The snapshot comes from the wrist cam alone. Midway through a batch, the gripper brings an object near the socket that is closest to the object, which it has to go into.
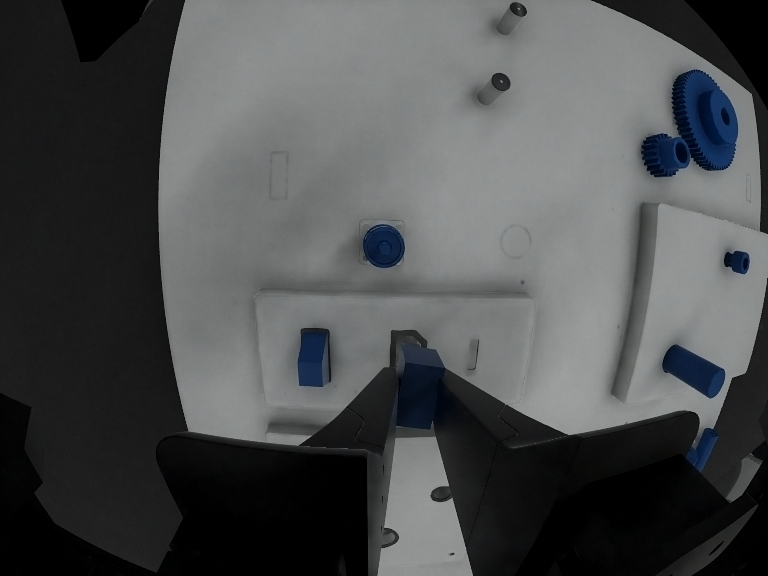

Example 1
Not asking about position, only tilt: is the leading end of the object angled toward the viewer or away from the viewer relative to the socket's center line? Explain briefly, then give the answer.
Leading end at x=409, y=364
20 mm back along its center line: x=415, y=388
If it were straight, that would be at x=416, y=391
The difference has a component of 3.0 px toward the viewer
At about 2.74 px/mm, that's 3.0 / 2.74 = 1.1 mm
Its rear end leans asin(1.1 / 20) = 3° that way, so its leading end points away from the viewer
So: away
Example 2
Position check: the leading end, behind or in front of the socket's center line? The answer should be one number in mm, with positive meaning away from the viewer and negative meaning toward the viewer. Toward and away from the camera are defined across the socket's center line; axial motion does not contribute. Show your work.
Leading end at x=409, y=364, socket at x=408, y=357
Gap along the axis ≈ 13.3 mm
Pushed straight in, it lands at x=406, y=351
Its miss has a component of 6.0 px toward the viewer
Scale that way ≈ 2.26 px/mm
Offset = 6.0 / 2.26 = 2.7 mm
So: -2.7
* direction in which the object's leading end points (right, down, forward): [-0.02, -0.15, 0.99]
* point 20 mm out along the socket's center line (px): x=413, y=379
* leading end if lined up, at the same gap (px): x=411, y=371
